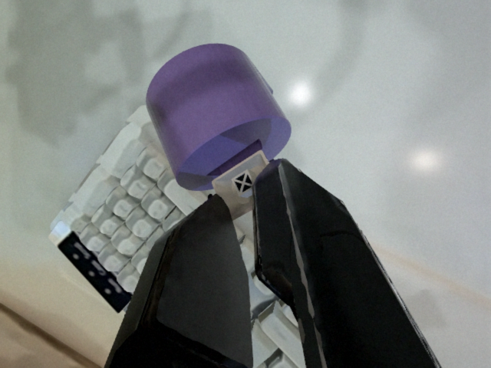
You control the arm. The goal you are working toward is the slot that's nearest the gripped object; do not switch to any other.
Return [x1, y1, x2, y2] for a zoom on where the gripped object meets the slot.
[170, 100, 290, 220]
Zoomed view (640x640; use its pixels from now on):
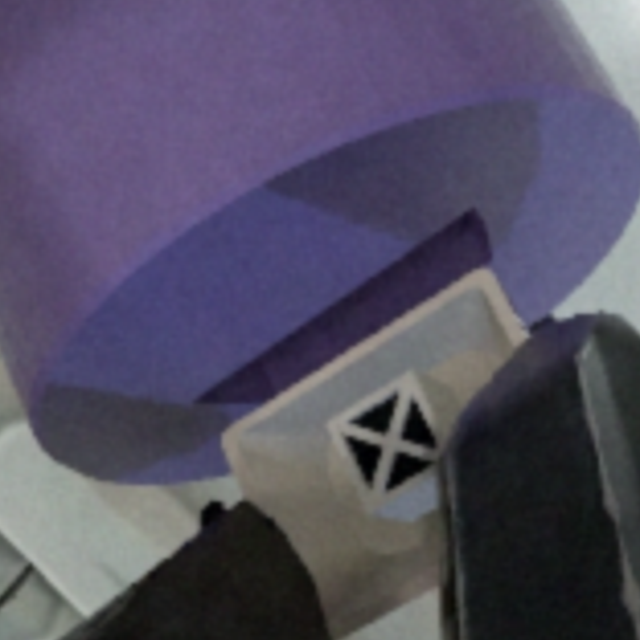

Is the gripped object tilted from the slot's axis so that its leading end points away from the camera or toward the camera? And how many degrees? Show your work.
Leading end at (373, 364)
10 mm back along its center line: (428, 482)
If it were straight, that would be at (434, 481)
The difference has a component of 1.1 px toward the camera
At about 3.59 px/mm, that's 1.1 / 3.59 = 0.3 mm
Its rear end leans asin(0.3 / 10) = 2° that way, so its leading end points away from the camera
Answer: away, 2°

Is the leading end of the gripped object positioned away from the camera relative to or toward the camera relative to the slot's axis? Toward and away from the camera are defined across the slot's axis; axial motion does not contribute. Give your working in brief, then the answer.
Leading end at (373, 364), slot at (357, 321)
Gap along the axis ≈ 2.4 mm
Pushed straight in, it lands at (359, 337)
Its miss has a component of 15.3 px away from the camera
Scale that way ≈ 5.26 px/mm
Offset = 15.3 / 5.26 = 2.9 mm
Answer: away

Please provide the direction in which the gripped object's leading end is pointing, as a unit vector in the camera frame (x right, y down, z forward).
[-0.40, -0.86, 0.32]

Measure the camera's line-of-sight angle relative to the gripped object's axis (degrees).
68°

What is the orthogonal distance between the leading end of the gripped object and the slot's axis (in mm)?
2.9 mm
